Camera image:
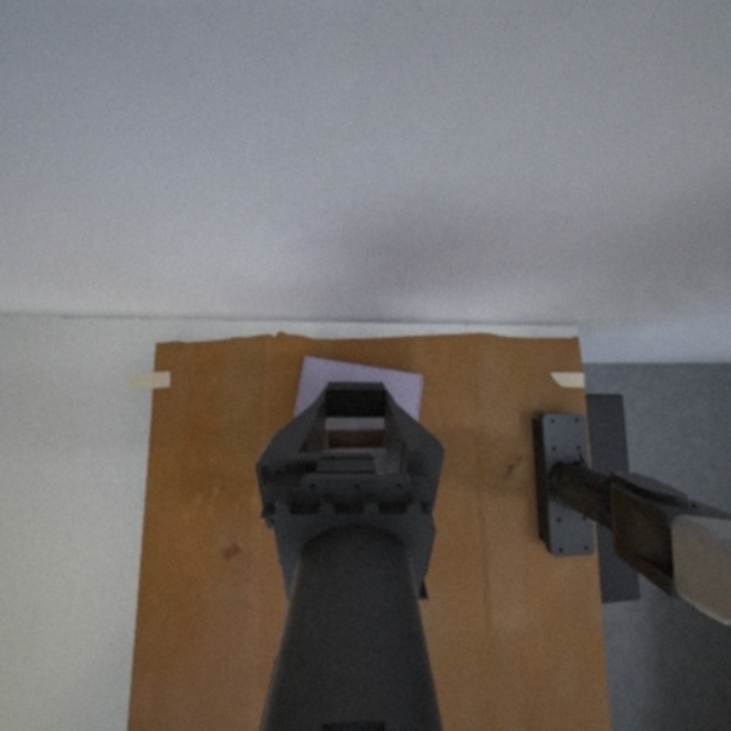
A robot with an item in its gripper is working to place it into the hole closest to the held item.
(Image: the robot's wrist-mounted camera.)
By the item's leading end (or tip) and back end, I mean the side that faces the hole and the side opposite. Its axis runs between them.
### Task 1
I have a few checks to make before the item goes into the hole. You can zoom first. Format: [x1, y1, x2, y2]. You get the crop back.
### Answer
[280, 360, 430, 510]
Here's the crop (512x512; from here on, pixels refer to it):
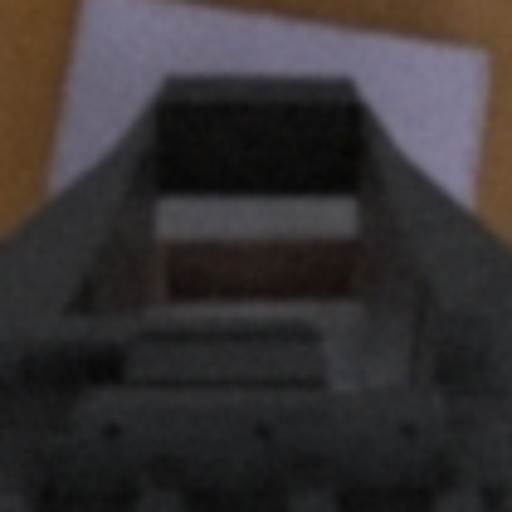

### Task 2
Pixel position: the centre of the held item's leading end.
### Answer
(258, 180)

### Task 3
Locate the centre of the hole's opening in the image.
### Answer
(262, 268)

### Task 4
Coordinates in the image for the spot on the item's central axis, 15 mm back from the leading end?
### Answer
(259, 127)

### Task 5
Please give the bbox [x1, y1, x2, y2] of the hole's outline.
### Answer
[156, 240, 370, 300]

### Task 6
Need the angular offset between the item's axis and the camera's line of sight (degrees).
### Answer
60

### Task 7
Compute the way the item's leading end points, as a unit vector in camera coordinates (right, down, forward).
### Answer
[-0.03, 0.95, 0.30]

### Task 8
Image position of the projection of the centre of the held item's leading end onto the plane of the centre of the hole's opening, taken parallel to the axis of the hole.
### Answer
(256, 254)

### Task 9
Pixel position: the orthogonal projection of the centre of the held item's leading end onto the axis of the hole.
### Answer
(265, 192)

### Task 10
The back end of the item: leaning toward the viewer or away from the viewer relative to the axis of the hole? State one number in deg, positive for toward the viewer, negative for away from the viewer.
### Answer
-2

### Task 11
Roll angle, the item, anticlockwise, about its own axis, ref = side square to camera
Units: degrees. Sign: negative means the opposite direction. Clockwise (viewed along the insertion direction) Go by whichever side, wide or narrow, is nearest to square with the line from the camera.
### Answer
1
